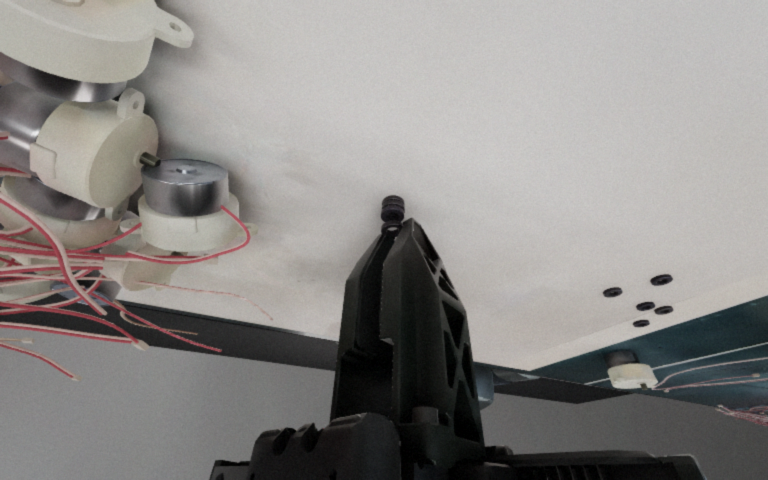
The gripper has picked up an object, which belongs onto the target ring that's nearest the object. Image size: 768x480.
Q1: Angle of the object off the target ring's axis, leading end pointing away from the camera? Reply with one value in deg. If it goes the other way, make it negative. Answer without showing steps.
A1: -4
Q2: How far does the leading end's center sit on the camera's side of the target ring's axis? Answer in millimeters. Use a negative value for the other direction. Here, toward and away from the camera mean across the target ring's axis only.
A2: -4.5
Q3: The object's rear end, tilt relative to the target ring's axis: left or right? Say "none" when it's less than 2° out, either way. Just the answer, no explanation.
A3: right
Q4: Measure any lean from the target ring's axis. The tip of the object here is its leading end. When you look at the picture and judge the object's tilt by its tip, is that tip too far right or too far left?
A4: The tip is too far left.
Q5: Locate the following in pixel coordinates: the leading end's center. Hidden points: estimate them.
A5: (392, 227)
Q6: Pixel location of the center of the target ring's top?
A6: (392, 217)
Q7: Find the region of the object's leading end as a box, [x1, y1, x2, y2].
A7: [380, 219, 403, 233]
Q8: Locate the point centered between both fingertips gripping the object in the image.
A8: (395, 228)
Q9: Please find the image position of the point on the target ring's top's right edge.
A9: (404, 217)
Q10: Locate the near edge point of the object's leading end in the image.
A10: (392, 219)
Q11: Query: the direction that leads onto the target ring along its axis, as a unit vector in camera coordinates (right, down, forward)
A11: [0.03, -0.79, 0.61]
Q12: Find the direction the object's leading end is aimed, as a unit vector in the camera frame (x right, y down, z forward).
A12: [-0.08, -0.83, 0.55]
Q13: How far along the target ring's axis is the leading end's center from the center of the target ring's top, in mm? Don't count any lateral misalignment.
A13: 1.4 mm
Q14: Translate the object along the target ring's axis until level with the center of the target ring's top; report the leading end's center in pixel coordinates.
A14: (392, 224)
